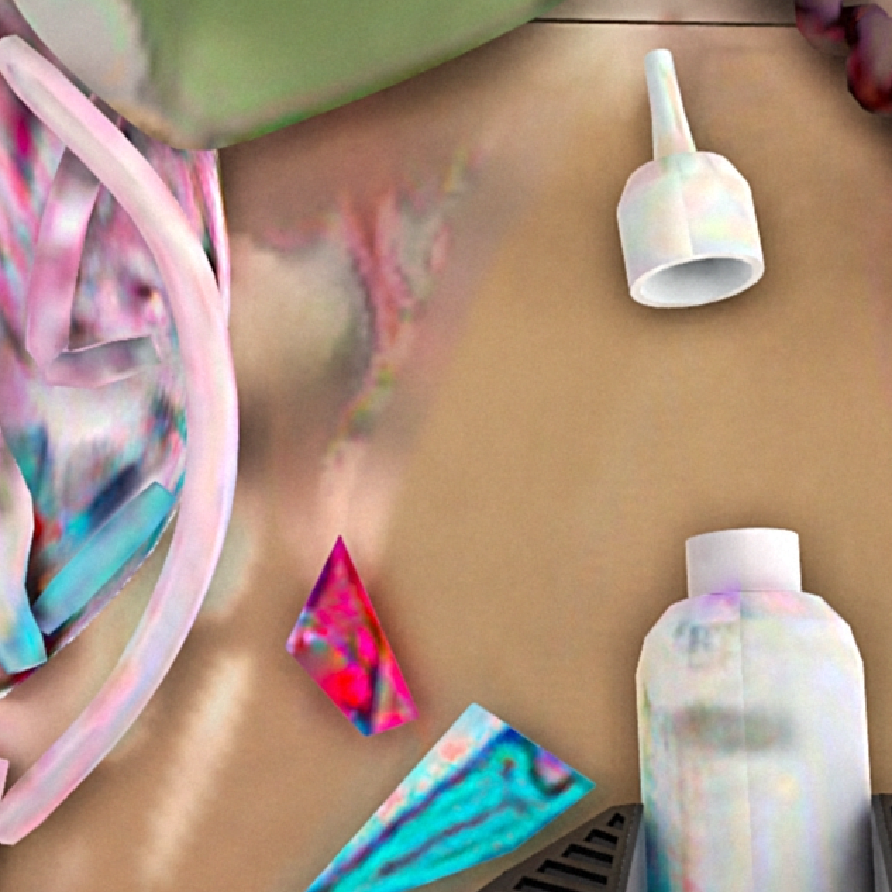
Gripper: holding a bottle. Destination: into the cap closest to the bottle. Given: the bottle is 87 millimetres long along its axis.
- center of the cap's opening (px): (697, 281)
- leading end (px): (741, 539)
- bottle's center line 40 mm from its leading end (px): (757, 830)
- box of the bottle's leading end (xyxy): [686, 528, 797, 549]
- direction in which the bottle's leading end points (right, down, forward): [-0.05, -0.99, 0.10]
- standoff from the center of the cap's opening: 40 mm
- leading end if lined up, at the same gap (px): (744, 547)
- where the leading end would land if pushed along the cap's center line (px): (693, 265)
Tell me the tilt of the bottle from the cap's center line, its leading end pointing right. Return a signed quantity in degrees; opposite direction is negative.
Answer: +7
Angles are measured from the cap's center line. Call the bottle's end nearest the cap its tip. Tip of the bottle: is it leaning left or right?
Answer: Right.
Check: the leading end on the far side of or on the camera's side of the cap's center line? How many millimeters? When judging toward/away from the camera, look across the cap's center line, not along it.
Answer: camera's side, 6 mm
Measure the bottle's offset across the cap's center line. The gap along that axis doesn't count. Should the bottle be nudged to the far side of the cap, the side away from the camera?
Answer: Yes
